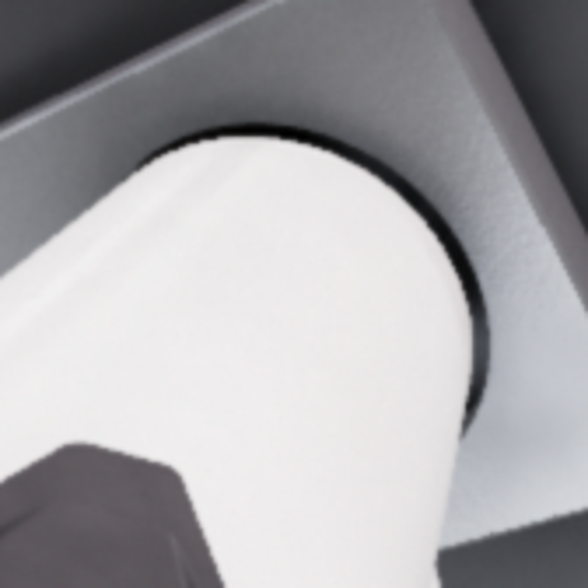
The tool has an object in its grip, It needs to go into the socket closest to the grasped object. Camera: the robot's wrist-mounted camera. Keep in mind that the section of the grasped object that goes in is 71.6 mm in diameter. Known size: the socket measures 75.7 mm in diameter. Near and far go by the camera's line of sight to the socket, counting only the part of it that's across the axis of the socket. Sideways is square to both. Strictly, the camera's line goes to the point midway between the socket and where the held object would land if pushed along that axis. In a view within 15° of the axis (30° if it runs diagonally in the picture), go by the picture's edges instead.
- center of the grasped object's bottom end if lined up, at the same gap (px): (268, 338)

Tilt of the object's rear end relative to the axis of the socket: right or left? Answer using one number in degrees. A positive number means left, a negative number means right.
-1
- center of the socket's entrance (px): (277, 325)
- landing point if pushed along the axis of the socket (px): (281, 308)
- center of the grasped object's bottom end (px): (272, 321)

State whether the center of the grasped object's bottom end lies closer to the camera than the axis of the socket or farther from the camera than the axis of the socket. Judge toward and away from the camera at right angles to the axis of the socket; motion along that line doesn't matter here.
closer
